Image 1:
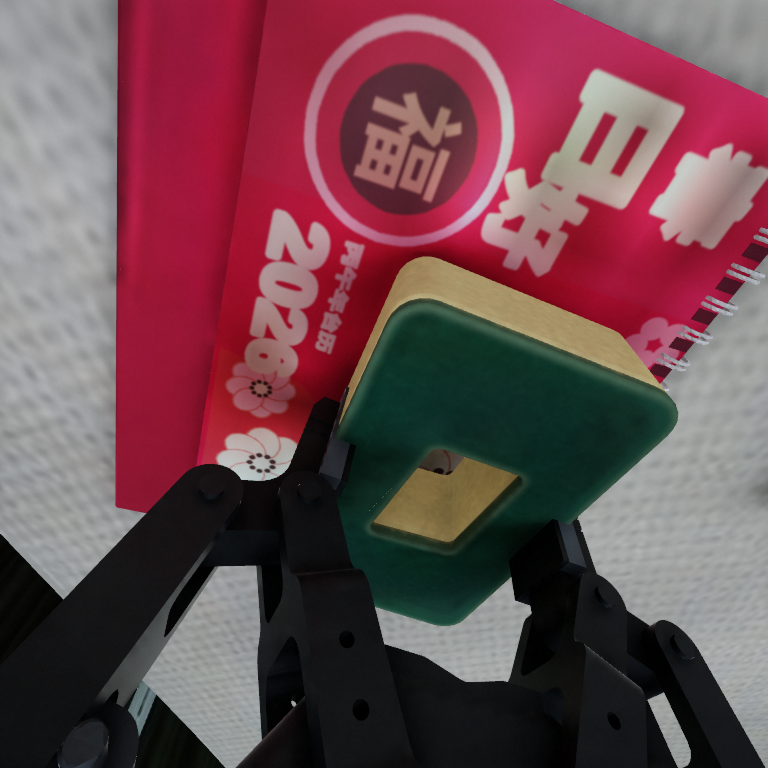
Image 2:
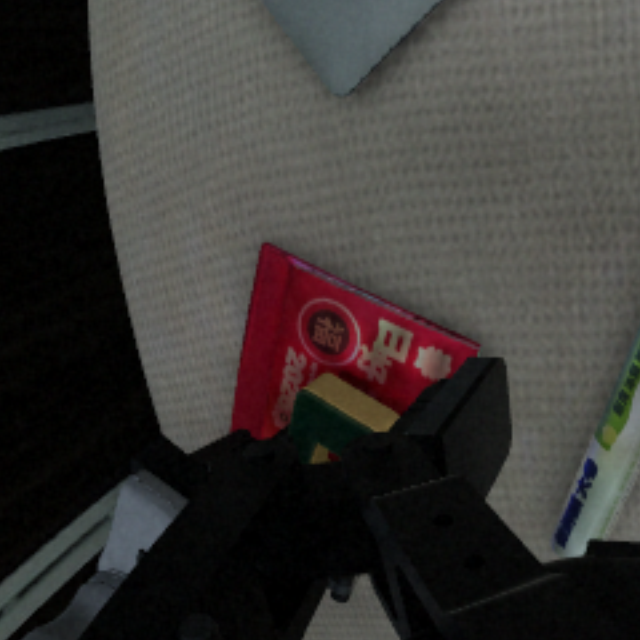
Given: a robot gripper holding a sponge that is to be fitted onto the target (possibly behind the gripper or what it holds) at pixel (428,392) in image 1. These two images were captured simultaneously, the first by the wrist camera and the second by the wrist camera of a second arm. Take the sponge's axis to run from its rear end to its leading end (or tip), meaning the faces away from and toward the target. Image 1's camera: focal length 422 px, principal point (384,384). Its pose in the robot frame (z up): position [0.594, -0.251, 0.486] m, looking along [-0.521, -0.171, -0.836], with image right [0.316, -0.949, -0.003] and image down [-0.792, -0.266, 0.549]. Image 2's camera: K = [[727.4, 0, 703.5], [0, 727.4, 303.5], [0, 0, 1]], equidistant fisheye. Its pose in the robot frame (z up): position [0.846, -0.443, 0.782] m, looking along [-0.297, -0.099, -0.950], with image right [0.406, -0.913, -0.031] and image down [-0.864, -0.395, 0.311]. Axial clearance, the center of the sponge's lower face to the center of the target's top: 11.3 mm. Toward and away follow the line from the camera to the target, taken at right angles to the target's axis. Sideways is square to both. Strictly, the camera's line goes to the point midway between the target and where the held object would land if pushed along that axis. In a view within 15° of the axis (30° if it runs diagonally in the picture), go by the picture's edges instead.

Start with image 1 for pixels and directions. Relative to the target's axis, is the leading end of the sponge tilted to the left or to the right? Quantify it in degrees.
Right, 6°
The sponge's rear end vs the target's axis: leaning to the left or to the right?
Left
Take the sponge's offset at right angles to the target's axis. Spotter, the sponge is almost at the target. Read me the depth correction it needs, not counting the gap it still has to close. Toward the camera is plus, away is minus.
+10.3 mm
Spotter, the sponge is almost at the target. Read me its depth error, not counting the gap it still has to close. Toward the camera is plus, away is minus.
-10.3 mm
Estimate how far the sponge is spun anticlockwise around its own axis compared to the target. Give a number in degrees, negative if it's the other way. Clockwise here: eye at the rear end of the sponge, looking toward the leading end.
-4
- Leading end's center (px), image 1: (435,434)
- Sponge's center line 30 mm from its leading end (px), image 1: (436,504)
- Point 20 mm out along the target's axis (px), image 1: (433,428)
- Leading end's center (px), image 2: (347,450)
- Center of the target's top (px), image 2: (349,430)
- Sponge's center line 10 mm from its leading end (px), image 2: (339,457)
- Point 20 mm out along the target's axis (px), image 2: (337,443)
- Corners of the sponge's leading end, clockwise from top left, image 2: (324,365), (404,416), (370,526), (298,479)
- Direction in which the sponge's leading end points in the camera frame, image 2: [0.13, -0.31, 0.94]
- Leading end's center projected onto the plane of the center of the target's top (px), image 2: (353,443)
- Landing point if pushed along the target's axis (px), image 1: (432,414)
